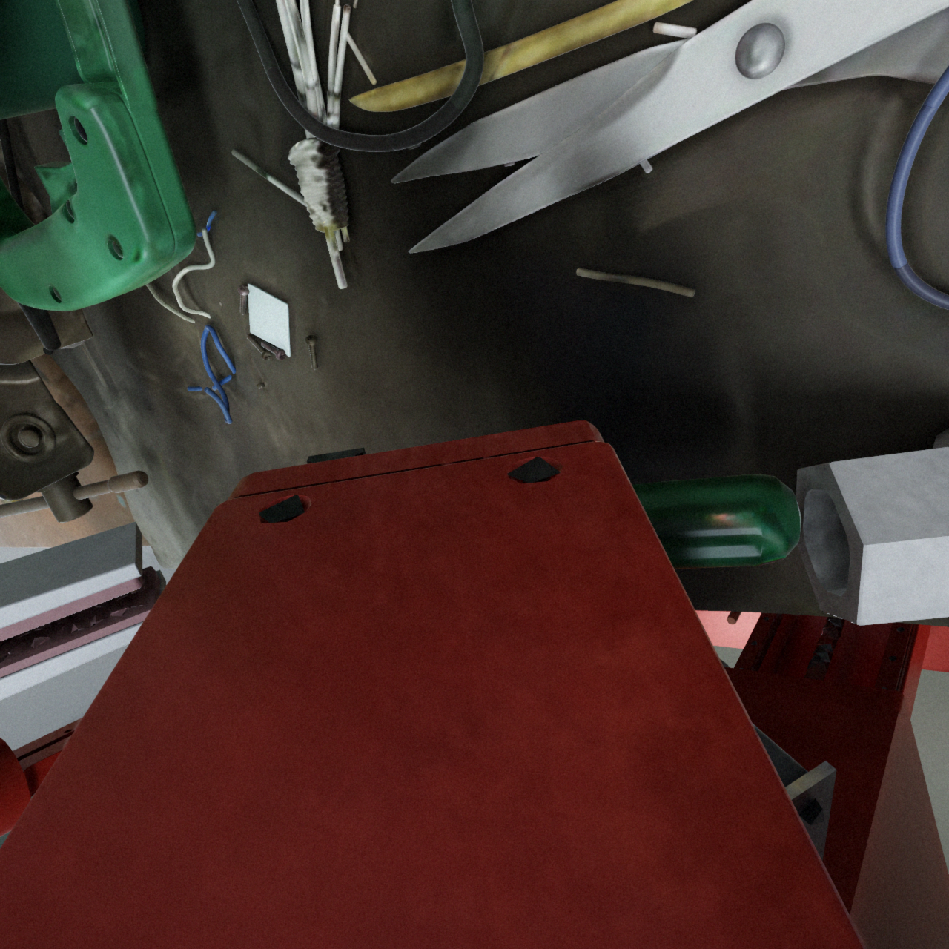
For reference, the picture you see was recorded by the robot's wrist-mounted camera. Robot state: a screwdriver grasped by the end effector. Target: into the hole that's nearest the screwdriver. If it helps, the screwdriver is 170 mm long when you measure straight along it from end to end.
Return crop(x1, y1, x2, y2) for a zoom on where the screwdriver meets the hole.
crop(580, 360, 870, 650)
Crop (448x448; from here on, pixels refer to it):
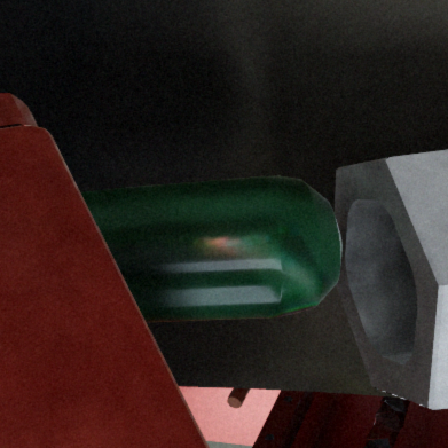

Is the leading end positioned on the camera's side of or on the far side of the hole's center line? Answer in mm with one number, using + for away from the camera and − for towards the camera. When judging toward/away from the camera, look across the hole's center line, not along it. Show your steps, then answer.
Leading end at x=337, y=241, hole at x=378, y=279
Gap along the axis ≈ 4.3 mm
Pushed straight in, it lands at x=362, y=238
Its miss has a component of 8.2 px away from the camera
Scale that way ≈ 2.08 px/mm
Offset = 8.2 / 2.08 = 3.9 mm
Answer: 3.9

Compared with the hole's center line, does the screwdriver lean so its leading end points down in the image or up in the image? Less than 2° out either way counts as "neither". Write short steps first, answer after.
Leading end at x=337, y=241
30 mm back along its center line: x=166, y=251
If it were straight, that would be at x=169, y=262
The difference has a component of 11.1 px up in the image
At about 5.34 px/mm, that's 11.1 / 5.34 = 2.1 mm
Its rear end leans asin(2.1 / 30) = 4° that way, so its leading end points down in the image
Answer: down

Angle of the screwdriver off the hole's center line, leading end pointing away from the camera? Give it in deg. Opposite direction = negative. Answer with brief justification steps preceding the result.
If it were straight, the screwdriver would be seen about 72° from end-on
It's seen about 77° from end-on
Its rear end leans 77 - 72 = 5° away from the camera, so its leading end points towards the camera
Answer: -5

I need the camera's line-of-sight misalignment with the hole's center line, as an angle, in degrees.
70°

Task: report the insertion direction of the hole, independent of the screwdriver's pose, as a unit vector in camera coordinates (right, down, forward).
[0.98, -0.13, -0.13]

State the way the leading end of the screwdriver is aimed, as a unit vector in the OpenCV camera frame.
[0.97, -0.08, -0.23]

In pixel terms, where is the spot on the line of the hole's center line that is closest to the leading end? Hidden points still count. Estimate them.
x=353, y=282
